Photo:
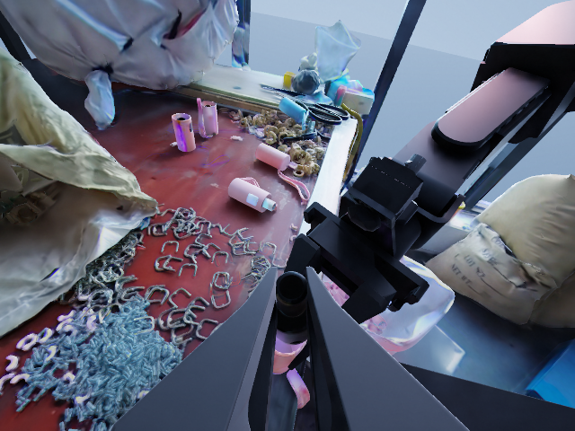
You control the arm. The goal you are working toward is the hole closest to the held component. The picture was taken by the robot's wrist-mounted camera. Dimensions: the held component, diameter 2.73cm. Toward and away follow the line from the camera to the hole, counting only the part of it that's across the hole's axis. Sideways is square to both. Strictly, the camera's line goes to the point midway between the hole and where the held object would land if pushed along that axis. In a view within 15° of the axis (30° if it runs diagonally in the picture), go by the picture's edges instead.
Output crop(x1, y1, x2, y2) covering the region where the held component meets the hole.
crop(220, 240, 380, 400)
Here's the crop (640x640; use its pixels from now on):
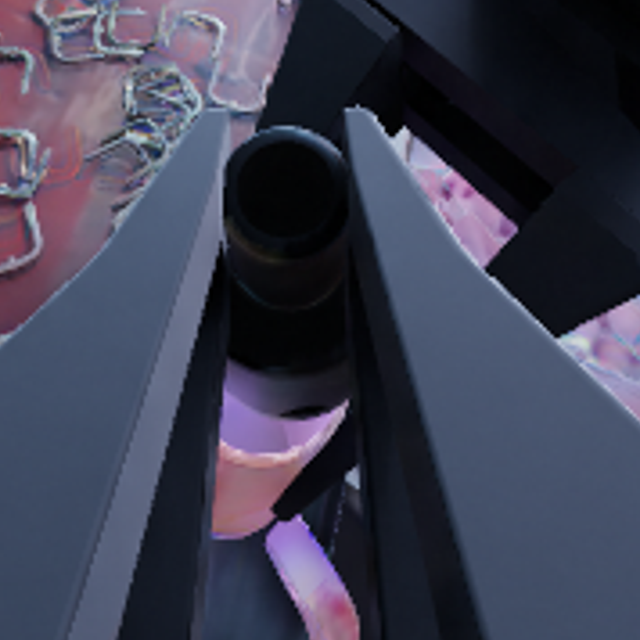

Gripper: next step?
Swing the held component's upper end 6° right and 10° away from the camera, pivoting on its bottom. Move the held component 1.4 mm left and 1.5 mm away from the camera. Then push it straight in.

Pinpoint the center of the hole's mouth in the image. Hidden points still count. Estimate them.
(263, 361)

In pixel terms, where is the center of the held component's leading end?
(290, 319)

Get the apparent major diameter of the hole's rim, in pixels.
172 px

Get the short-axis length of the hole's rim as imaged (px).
158 px

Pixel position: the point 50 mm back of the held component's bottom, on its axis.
(285, 197)

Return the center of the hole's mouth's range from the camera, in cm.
17.5 cm

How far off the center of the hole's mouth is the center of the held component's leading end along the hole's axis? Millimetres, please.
24.4 mm

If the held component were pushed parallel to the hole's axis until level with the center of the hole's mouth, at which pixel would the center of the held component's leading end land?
(267, 374)

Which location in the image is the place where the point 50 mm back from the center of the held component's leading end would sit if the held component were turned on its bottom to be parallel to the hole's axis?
(362, 151)
